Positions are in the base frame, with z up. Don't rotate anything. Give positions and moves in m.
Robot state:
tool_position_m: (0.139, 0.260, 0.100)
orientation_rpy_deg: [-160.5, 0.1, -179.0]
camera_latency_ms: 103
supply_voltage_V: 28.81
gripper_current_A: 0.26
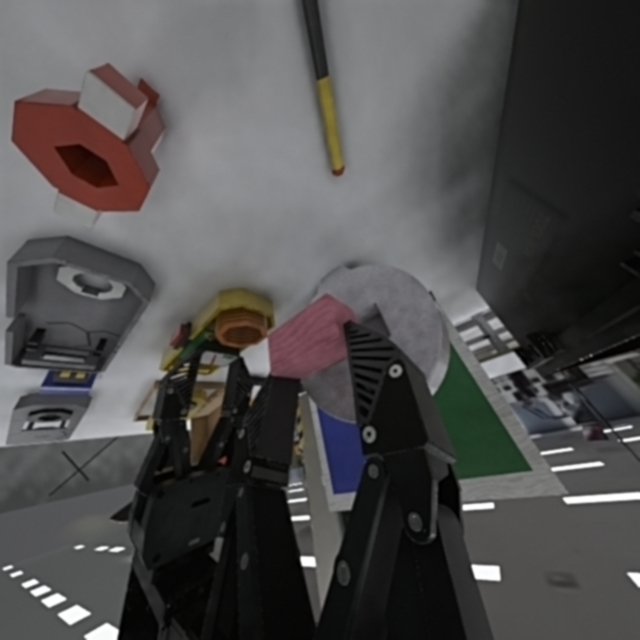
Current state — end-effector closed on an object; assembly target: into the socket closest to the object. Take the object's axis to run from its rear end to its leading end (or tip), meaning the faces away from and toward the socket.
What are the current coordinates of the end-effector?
(0.139, 0.260, 0.100)
